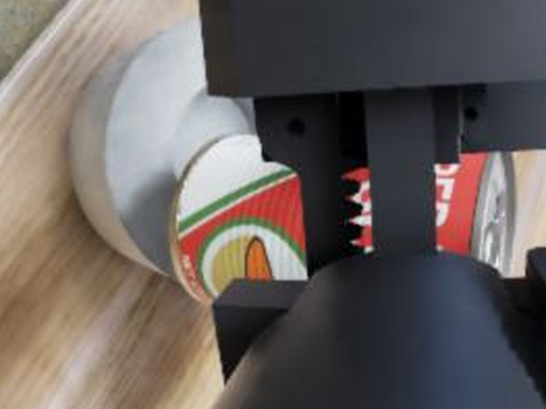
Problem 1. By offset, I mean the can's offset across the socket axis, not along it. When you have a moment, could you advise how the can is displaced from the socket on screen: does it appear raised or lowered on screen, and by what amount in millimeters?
Lowered, 29 mm
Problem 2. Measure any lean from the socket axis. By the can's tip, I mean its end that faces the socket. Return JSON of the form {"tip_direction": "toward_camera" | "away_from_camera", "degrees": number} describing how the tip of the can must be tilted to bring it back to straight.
{"tip_direction": "away_from_camera", "degrees": 19}
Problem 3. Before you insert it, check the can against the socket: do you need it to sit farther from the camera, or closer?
Farther
